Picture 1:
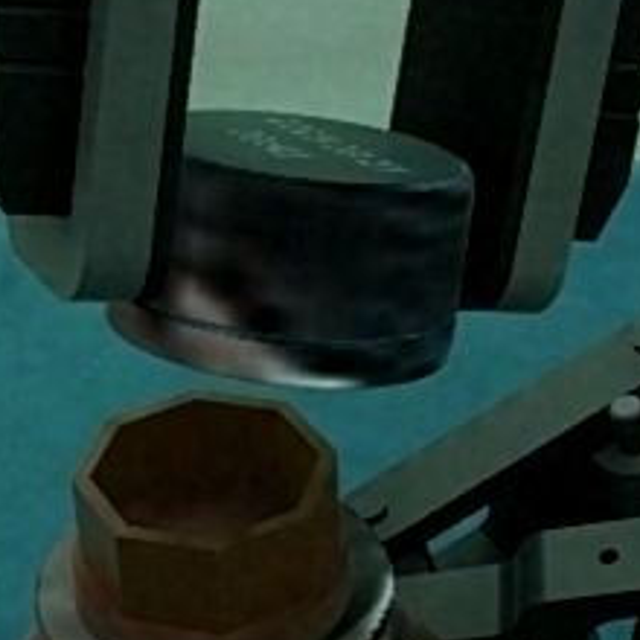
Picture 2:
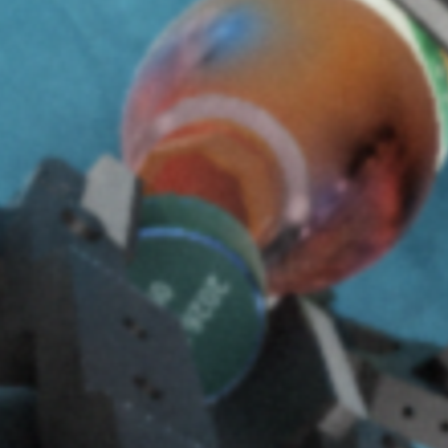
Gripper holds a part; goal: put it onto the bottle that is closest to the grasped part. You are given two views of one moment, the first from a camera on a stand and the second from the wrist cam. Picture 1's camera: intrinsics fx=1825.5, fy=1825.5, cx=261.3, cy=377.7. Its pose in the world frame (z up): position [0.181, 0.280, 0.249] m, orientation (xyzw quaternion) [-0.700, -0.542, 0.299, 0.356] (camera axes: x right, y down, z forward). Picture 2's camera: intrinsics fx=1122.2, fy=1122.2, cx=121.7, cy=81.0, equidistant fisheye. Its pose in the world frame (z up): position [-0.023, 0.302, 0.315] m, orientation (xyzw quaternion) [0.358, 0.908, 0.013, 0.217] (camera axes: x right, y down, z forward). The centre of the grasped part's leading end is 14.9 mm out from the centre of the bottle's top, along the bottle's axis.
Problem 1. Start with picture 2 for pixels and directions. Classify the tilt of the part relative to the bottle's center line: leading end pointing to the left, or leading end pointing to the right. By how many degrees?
left, 18.2 deg

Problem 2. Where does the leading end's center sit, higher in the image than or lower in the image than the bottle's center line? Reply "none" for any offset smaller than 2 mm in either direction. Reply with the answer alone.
lower

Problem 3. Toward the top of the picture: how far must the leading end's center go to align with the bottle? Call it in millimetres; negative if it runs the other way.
7

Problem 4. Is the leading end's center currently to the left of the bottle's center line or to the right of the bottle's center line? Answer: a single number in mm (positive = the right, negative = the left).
2

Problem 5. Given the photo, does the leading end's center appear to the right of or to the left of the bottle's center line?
right
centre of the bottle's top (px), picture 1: x=204, y=464
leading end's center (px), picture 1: x=277, y=331
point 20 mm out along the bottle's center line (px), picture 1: x=191, y=268
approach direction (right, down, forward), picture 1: [0.03, 0.82, 0.57]
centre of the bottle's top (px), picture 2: x=190, y=211
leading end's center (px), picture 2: x=169, y=283
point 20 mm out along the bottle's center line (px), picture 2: x=144, y=250
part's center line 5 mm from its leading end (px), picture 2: x=168, y=295
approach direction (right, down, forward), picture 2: [0.38, -0.18, 0.91]
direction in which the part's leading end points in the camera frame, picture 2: [0.08, -0.18, 0.98]
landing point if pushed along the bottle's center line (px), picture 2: x=201, y=252
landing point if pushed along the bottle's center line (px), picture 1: x=282, y=474

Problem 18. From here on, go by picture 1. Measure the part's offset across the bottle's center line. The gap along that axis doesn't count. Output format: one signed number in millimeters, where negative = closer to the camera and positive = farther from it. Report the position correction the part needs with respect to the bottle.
2

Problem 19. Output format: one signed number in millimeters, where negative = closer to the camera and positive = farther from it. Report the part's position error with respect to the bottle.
-2

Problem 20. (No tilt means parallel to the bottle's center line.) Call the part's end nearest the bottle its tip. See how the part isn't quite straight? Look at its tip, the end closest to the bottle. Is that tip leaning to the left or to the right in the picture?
Left
